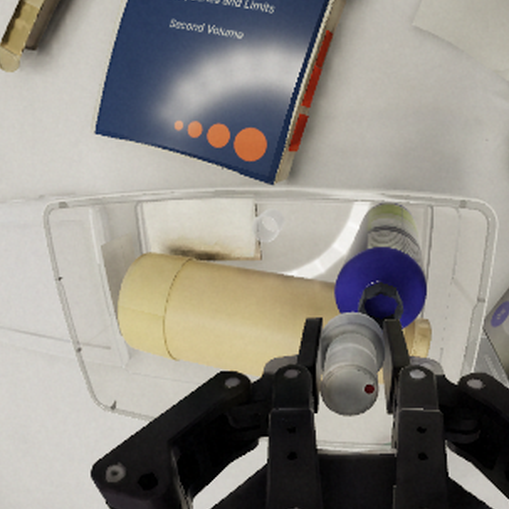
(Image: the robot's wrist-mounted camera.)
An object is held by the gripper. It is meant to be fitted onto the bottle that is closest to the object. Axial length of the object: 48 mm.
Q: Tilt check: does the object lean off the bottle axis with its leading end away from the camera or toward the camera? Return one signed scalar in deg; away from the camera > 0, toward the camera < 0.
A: 12
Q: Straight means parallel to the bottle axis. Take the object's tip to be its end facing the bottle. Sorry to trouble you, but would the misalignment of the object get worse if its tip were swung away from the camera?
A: Yes
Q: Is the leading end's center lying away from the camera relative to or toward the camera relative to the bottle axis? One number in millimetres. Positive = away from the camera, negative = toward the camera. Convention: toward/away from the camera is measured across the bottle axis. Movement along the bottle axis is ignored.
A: 0.2
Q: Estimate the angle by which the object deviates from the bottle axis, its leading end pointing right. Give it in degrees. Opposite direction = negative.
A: -4
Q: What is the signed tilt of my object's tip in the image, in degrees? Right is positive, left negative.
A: -4°
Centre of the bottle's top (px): (381, 312)
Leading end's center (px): (351, 342)
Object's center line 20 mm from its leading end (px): (352, 359)
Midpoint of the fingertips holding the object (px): (351, 337)
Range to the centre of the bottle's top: 19.4 cm
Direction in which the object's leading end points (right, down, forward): [0.04, -0.16, 0.99]
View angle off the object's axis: 19°
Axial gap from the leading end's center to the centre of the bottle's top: 29.5 mm
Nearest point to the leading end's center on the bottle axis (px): (382, 342)
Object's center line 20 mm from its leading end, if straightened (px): (349, 369)
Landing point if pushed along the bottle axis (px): (354, 312)
